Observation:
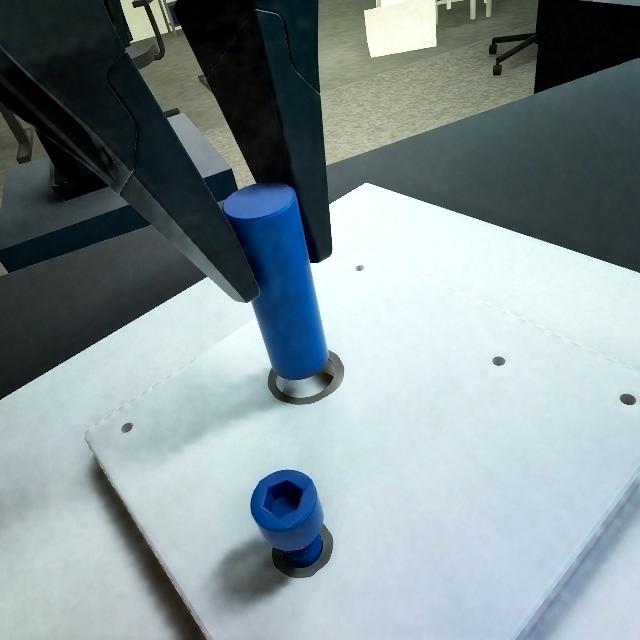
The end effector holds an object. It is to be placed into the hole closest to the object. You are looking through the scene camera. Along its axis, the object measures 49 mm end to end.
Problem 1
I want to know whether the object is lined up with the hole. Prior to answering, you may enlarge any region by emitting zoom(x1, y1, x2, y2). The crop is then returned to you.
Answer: zoom(140, 150, 460, 470)
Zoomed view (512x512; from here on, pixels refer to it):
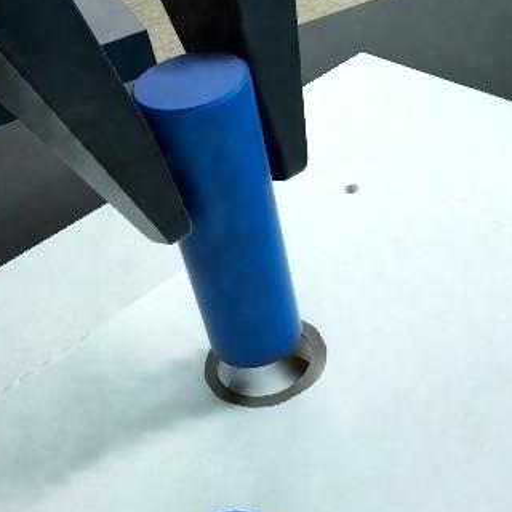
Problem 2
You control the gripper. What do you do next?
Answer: It's lined up and straight, so guide it straight in.
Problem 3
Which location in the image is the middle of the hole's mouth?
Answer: (264, 358)
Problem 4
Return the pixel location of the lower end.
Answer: (256, 334)
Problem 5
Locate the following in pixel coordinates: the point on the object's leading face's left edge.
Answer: (211, 347)
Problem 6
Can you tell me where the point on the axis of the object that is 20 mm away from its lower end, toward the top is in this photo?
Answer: (232, 247)
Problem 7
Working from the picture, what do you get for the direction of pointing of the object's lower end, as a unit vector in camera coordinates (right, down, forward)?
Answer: [0.15, 0.73, 0.67]
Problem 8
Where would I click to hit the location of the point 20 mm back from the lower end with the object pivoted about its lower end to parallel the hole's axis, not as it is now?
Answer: (230, 245)
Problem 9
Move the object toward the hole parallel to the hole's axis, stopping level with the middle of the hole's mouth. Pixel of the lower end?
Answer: (263, 358)
